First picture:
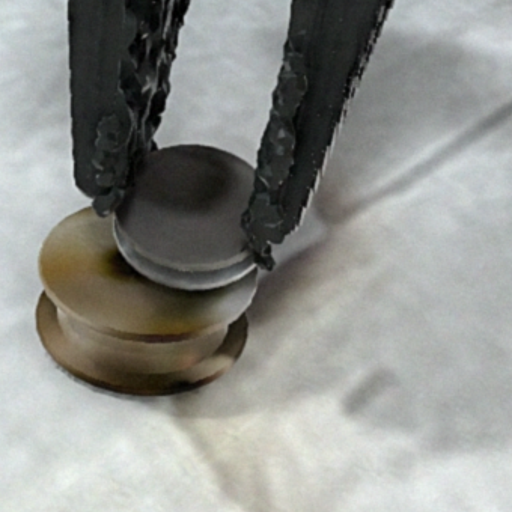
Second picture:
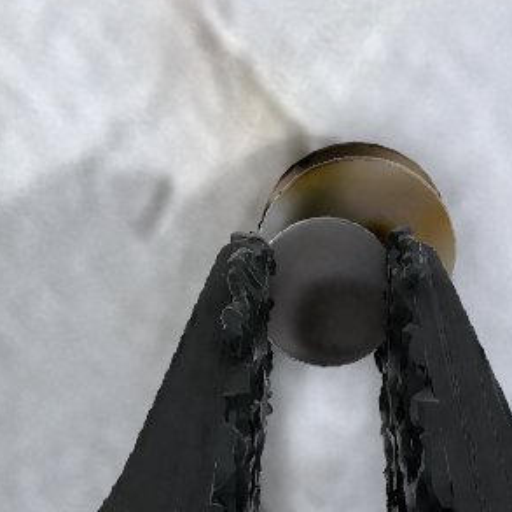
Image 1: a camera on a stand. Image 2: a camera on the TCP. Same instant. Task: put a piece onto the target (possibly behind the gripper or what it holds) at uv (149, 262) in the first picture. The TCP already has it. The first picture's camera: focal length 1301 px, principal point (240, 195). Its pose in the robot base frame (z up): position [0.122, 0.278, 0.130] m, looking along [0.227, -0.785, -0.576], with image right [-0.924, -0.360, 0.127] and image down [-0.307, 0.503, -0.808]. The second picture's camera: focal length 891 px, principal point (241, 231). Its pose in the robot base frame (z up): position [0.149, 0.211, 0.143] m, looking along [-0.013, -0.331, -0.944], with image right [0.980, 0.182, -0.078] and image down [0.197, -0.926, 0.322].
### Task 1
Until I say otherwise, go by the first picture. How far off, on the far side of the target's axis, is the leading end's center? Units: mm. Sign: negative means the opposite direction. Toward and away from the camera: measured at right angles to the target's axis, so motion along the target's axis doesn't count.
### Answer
+2.5

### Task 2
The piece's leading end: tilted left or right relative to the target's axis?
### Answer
right

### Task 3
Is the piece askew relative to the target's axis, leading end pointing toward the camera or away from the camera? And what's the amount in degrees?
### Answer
away, 14°

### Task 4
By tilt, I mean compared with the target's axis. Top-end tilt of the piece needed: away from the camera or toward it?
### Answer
The top end needs tilting 14° away from the camera.
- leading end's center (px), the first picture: (192, 227)
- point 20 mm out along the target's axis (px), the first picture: (166, 105)
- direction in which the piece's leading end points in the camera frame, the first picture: [-0.08, 0.65, 0.76]
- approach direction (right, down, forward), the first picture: [-0.13, 0.81, 0.58]
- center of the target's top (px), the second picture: (356, 254)
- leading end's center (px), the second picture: (325, 288)
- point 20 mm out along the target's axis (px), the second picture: (365, 324)
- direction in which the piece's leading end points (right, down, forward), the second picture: [0.08, -0.08, 0.99]
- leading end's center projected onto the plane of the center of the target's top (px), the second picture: (324, 277)
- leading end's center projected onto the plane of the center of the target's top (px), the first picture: (188, 253)

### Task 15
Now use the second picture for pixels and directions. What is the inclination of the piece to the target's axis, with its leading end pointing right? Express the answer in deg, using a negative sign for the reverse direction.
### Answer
-1
